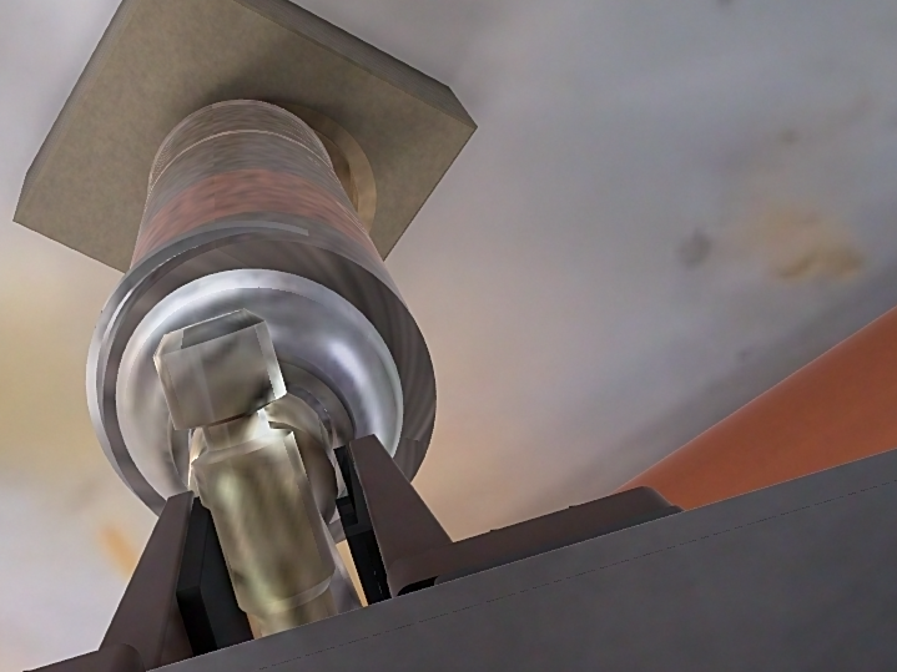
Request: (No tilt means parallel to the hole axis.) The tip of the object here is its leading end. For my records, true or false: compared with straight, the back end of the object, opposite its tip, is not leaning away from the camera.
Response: True

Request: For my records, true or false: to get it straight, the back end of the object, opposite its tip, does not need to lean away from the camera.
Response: False

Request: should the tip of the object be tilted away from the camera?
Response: no

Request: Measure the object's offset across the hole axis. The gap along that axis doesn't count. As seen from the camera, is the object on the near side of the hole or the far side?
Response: near

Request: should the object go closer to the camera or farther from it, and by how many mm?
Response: farther from the camera, 18 mm

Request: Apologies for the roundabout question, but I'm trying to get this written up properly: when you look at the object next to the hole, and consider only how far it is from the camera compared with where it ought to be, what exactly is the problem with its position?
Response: It's too close to the camera

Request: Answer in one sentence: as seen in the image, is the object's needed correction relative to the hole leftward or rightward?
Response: Its needed correction is rightward.

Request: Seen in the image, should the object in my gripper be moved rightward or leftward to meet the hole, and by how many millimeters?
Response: Rightward, 8 mm

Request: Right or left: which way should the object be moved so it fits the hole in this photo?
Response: right
